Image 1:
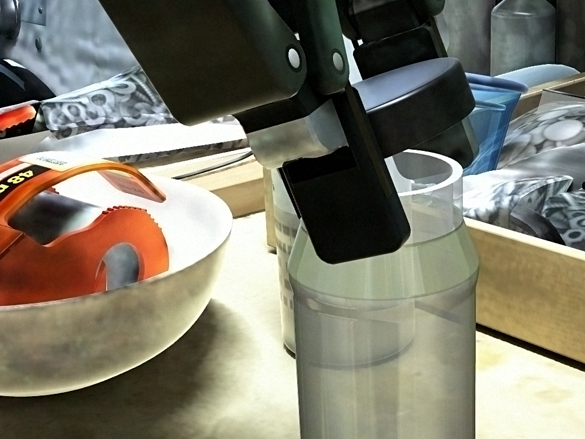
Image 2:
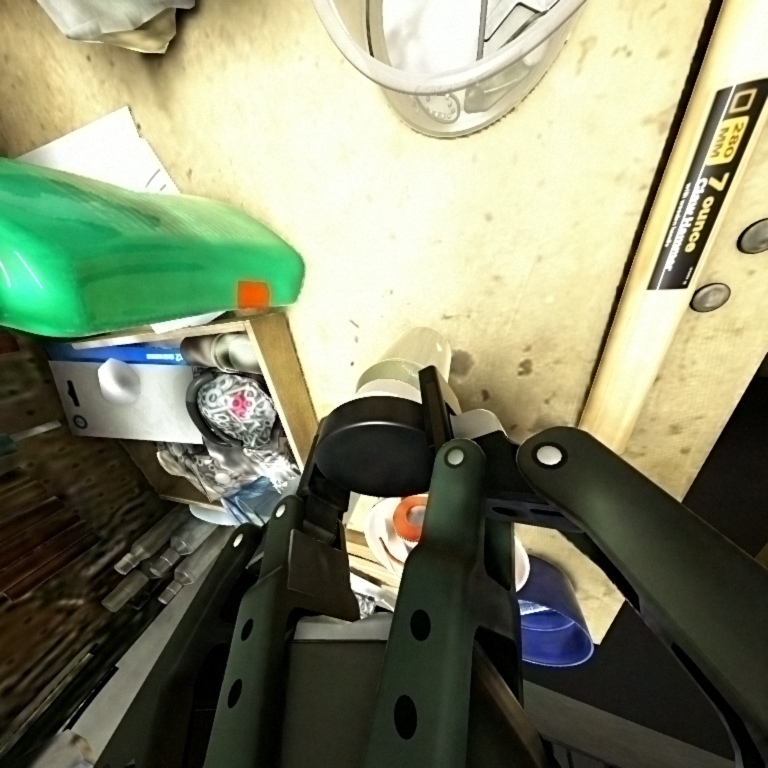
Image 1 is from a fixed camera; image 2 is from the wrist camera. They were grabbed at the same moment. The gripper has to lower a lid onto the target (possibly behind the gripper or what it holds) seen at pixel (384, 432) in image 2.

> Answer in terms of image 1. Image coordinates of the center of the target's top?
(380, 171)

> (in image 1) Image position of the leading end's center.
(376, 139)

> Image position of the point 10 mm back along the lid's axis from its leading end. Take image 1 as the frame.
(362, 101)

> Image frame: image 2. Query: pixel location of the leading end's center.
(385, 441)

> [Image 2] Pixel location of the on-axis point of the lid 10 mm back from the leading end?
(383, 464)

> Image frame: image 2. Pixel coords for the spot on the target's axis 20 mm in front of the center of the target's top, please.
(368, 465)

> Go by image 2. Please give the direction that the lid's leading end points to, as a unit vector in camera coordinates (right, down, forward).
[0.06, -0.66, 0.75]

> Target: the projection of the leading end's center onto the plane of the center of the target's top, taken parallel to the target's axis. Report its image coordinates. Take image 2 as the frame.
(391, 427)

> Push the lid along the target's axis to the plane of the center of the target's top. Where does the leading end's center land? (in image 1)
(377, 177)

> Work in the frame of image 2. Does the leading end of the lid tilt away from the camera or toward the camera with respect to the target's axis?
toward

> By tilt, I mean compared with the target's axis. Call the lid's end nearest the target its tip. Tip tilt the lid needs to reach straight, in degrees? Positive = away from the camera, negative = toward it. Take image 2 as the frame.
+10°

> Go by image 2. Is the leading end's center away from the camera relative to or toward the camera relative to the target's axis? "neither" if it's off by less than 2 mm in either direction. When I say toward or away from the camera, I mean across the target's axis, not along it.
toward

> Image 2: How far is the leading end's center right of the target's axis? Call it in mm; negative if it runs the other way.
1.8

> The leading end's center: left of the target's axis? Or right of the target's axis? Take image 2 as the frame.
right

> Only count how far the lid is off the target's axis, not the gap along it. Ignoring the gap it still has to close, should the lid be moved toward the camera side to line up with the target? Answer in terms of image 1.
No
